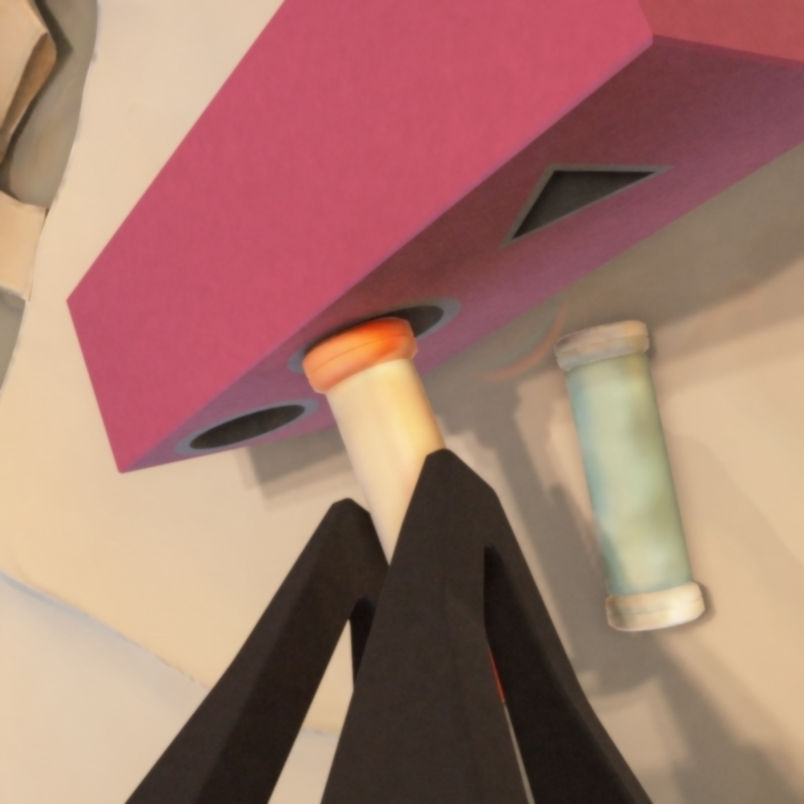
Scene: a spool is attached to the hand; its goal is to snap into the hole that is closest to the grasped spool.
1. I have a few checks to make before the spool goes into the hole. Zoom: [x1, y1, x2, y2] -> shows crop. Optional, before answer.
[130, 180, 510, 560]
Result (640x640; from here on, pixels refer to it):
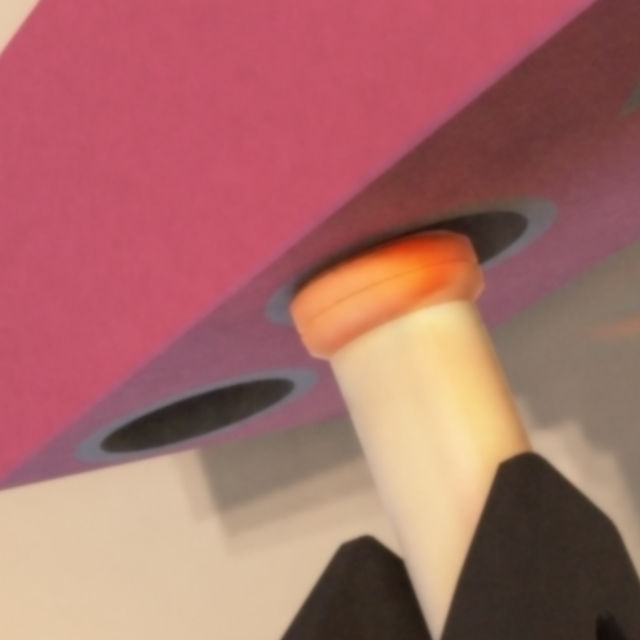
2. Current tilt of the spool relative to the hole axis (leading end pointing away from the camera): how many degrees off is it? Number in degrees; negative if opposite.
-1
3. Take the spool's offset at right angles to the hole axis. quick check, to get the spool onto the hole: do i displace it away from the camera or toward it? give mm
away from the camera, 4.9 mm
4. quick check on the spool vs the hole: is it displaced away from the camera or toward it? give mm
toward the camera, 4.9 mm
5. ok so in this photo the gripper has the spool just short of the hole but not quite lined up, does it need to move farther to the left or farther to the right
farther to the right
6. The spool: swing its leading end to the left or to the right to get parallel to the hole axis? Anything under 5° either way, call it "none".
none
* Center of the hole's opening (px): (411, 264)
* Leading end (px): (376, 267)
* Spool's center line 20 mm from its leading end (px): (452, 466)
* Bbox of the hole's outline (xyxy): [294, 211, 527, 313]
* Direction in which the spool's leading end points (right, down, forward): [-0.35, -0.92, 0.15]
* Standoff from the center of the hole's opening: 0.3 mm
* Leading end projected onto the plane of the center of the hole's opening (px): (375, 264)
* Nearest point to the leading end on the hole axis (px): (412, 267)
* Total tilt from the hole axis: 2°
